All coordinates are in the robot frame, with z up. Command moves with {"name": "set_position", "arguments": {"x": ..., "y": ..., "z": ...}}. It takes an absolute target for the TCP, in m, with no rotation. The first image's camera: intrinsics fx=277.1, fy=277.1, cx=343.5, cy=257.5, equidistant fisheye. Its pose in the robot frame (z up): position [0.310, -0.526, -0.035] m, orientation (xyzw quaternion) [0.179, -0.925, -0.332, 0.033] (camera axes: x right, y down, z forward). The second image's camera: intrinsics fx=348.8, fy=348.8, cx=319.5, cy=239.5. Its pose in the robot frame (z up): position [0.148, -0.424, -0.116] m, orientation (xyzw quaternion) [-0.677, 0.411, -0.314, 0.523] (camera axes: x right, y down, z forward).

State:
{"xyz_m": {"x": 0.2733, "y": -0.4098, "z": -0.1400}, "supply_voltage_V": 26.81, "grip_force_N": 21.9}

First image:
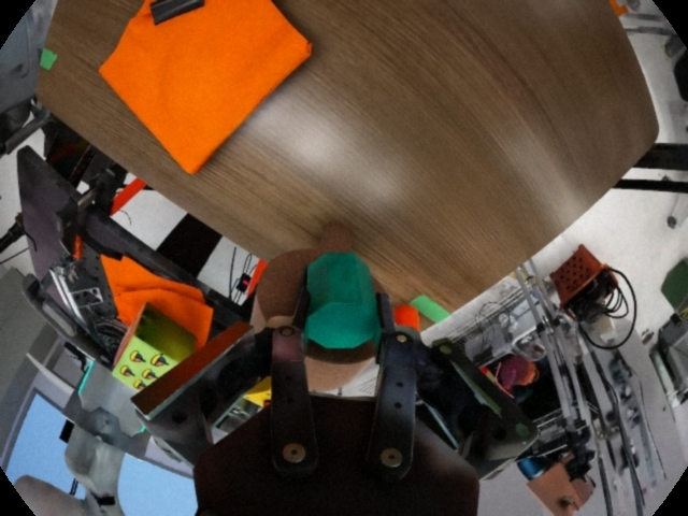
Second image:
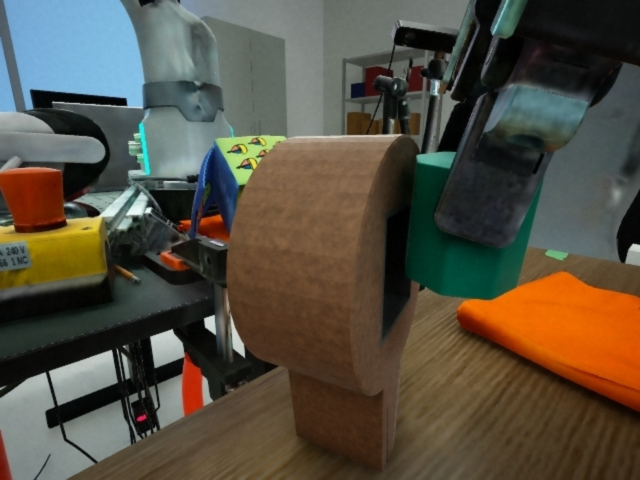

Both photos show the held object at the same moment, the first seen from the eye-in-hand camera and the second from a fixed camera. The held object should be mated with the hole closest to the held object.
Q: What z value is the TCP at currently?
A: -0.1400
